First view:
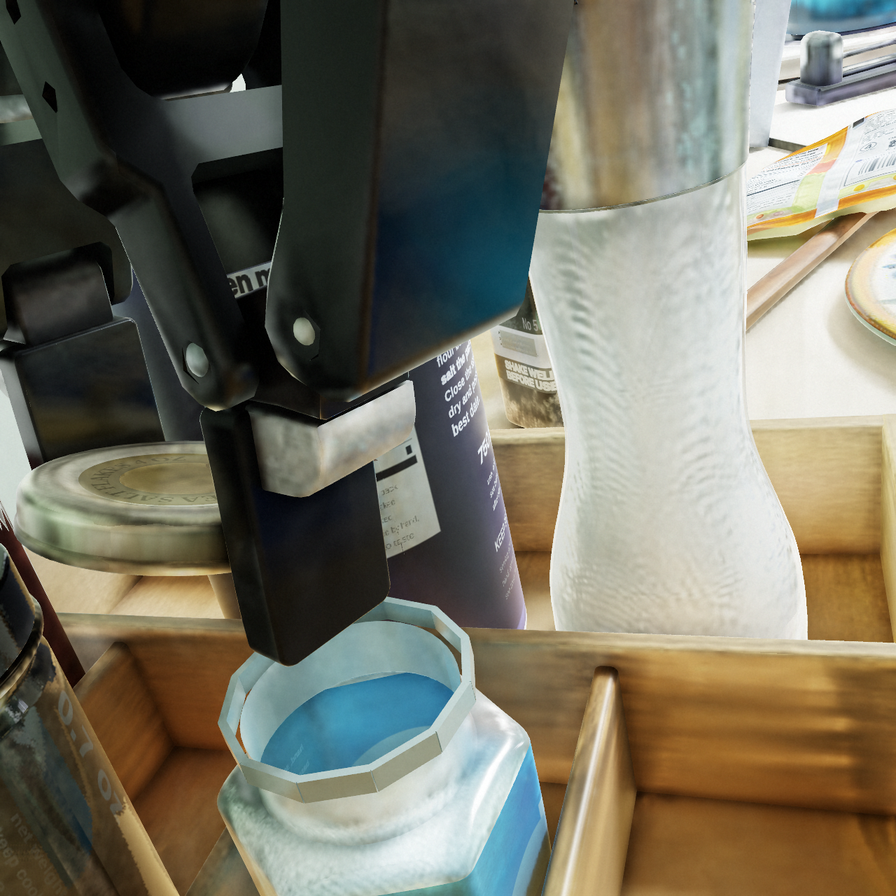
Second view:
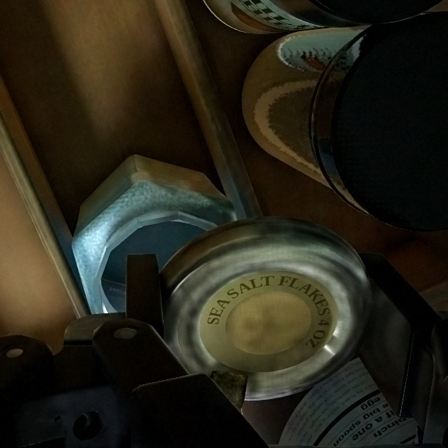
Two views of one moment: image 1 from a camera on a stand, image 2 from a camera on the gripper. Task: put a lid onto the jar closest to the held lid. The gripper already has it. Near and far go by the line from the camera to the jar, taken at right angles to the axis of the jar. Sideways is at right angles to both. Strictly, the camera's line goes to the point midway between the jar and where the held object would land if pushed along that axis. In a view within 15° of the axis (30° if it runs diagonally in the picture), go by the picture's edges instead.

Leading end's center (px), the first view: (191,519)
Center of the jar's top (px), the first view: (345,678)
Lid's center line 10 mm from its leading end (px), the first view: (191,456)
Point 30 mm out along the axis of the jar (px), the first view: (295,527)
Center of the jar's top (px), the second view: (171,290)
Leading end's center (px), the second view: (257,306)
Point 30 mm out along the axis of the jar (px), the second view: (185,333)
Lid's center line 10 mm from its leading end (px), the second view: (265,336)
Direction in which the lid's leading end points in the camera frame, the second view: [-0.03, -0.57, 0.82]
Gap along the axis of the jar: 31.9 mm
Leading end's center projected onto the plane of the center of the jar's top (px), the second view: (230,265)
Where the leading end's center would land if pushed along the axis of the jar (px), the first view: (252,674)

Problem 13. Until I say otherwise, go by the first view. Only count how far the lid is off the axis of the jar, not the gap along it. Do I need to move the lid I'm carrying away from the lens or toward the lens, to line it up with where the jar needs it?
I need to move it toward the lens.

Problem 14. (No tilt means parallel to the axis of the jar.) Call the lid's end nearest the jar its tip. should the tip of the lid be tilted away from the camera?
yes

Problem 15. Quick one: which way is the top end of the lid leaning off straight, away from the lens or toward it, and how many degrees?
Away from the lens, 9°

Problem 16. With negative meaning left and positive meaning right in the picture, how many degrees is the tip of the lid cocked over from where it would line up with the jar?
-19°

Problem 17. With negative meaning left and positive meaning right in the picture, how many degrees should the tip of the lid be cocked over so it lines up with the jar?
19°
